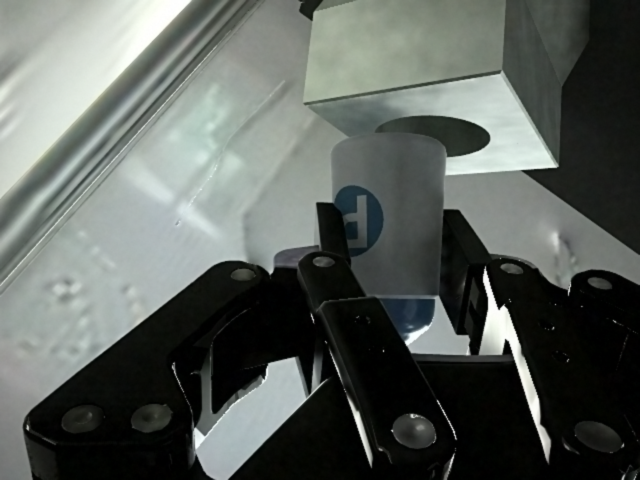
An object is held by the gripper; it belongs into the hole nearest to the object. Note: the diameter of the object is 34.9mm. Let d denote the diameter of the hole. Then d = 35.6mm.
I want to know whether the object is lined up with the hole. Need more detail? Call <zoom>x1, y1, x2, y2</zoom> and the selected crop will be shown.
<zoom>210, 0, 590, 380</zoom>
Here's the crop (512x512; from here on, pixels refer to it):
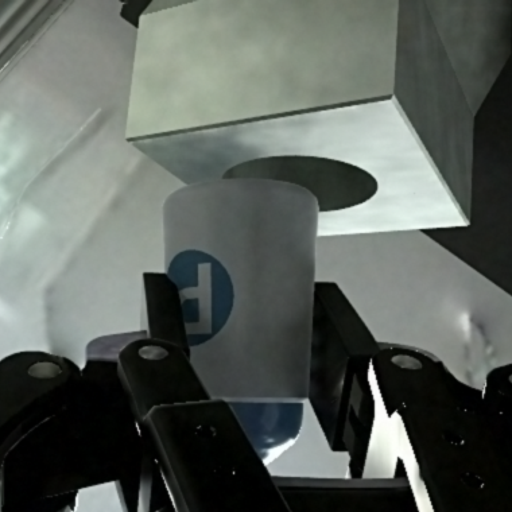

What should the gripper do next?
Tilt the object's tail end 5° to the left and 5° nearer to the camera, pivoting on its leading end. Move the object 13.0 mm to the right and 6.2 mm further from the camera. Then push it straight in.

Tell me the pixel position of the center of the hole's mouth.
[297, 186]

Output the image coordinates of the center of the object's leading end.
[239, 196]

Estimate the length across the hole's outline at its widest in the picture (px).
157 px

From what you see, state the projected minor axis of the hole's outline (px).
56 px

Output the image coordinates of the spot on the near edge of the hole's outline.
[303, 155]

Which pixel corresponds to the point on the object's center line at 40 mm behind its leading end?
[238, 374]

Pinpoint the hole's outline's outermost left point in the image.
[220, 182]

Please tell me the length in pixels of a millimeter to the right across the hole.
4.4

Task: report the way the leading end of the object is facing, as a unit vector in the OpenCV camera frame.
[0.01, -1.00, 0.09]

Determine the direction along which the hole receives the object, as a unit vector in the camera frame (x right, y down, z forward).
[0.11, -0.98, 0.18]

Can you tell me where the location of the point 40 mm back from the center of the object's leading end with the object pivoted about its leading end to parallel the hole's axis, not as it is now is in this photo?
[223, 372]

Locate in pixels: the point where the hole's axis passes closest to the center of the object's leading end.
[296, 209]
